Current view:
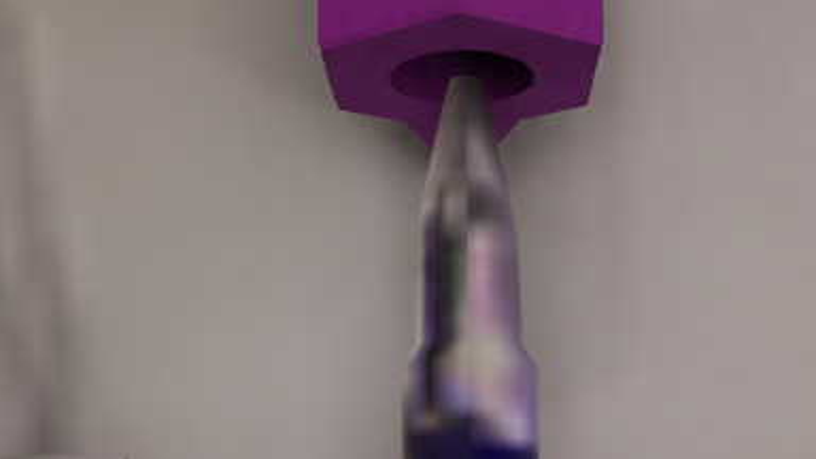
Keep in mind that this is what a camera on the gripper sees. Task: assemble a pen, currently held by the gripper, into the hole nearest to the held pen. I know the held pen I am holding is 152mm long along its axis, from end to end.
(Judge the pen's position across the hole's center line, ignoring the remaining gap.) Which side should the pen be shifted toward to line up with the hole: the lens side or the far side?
the far side
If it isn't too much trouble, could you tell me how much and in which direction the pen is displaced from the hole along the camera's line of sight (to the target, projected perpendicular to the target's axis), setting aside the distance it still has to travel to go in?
1.7 mm toward the camera
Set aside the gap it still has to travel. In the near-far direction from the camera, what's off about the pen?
It's too near the camera.
